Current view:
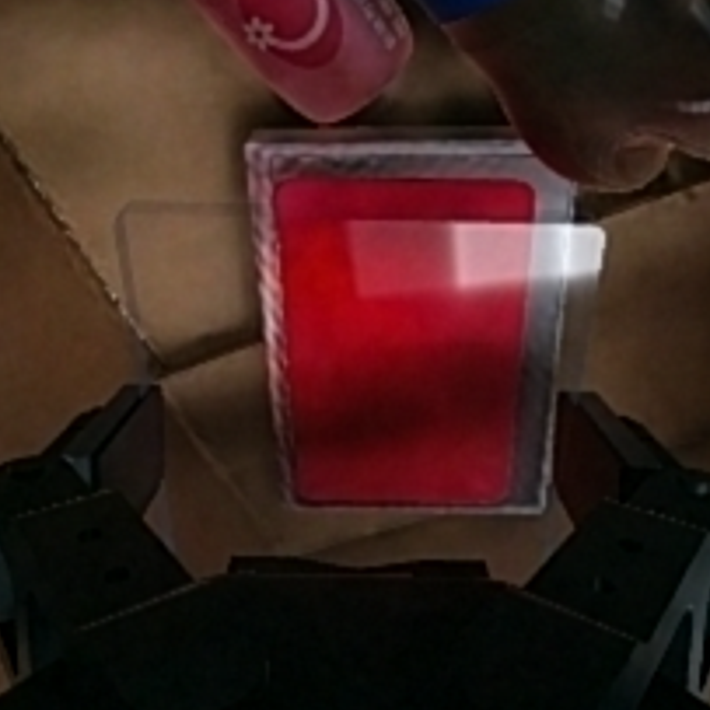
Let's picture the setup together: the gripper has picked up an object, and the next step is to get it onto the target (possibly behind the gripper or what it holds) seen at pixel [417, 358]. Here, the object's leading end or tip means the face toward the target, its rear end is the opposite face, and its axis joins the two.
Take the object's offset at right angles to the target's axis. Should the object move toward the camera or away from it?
away

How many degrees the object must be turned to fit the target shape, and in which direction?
2° counterclockwise

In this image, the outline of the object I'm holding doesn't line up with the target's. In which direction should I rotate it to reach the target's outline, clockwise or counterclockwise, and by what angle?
Counterclockwise, 2°.

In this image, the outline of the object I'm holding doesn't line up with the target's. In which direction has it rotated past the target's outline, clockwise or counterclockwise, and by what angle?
Clockwise, 2°.

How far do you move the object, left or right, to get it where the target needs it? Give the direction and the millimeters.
15 mm right
